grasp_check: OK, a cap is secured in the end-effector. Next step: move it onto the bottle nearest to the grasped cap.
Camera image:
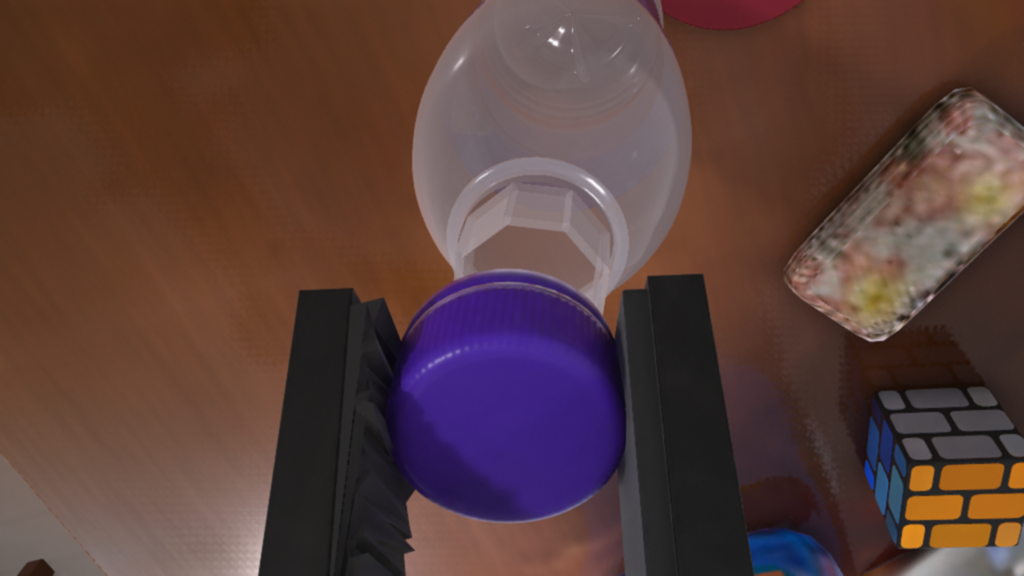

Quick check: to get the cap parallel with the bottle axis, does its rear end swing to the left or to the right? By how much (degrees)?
5° left

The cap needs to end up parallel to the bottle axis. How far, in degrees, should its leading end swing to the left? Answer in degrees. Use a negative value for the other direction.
-5

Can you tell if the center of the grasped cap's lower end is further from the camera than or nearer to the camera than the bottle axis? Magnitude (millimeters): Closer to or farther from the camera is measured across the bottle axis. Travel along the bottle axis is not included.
4.0 mm further

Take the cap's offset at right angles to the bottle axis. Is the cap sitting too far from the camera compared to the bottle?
Yes

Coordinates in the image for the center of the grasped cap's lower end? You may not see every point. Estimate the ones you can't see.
[508, 362]

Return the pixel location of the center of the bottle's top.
[529, 288]

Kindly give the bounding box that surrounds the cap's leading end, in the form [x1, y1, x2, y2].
[400, 267, 615, 444]

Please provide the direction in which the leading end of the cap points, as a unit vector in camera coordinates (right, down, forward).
[0.00, -0.50, 0.87]

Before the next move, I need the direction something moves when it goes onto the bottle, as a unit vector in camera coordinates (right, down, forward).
[0.10, -0.49, 0.87]

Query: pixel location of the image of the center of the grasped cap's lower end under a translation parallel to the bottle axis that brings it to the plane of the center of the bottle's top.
[517, 309]
